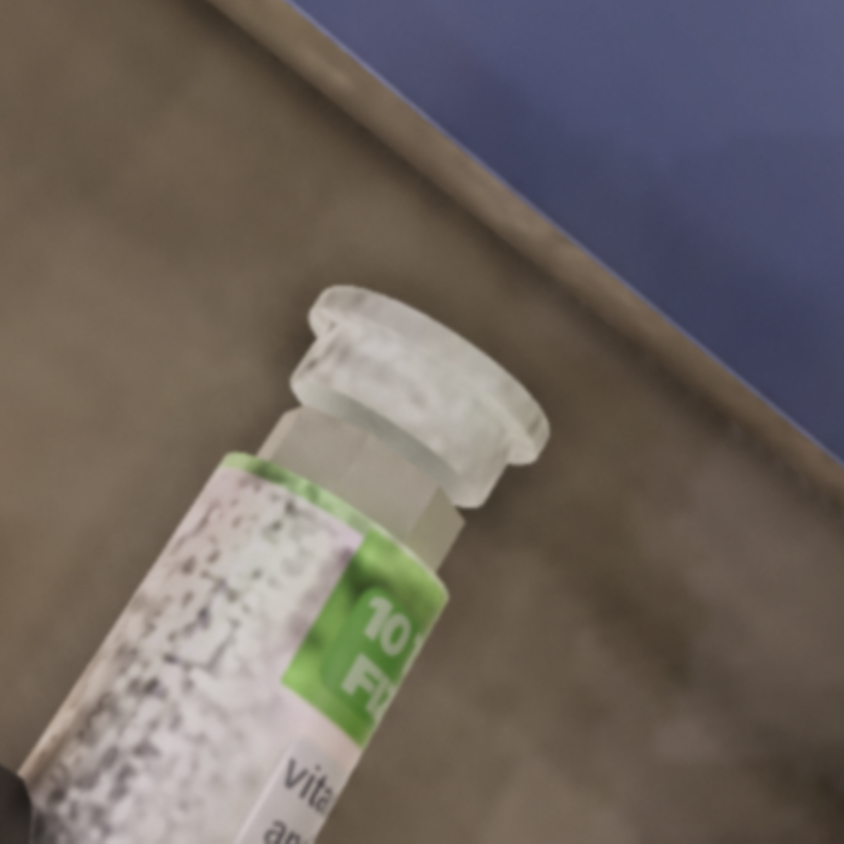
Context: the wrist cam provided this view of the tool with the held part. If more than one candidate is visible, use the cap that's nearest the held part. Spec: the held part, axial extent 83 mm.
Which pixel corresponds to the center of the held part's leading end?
(373, 466)

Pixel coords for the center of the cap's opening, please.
(384, 443)

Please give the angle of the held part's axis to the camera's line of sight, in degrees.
76.6 degrees

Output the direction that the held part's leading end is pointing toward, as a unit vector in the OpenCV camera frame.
[0.52, -0.75, 0.41]

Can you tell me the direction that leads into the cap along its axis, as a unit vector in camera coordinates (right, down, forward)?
[0.53, -0.77, 0.36]

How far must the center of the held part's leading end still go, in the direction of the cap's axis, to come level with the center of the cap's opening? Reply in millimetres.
6.1 mm

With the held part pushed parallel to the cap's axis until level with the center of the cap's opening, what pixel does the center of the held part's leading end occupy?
(402, 421)

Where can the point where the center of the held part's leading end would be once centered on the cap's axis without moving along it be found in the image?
(358, 485)

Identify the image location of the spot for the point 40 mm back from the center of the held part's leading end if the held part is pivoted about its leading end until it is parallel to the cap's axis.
(165, 794)

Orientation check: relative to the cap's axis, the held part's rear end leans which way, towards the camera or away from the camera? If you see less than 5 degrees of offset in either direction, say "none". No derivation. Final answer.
none

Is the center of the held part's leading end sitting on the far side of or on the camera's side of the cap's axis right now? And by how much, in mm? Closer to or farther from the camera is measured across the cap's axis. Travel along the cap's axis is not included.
camera's side, 16.4 mm

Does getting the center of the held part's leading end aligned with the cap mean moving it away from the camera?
yes
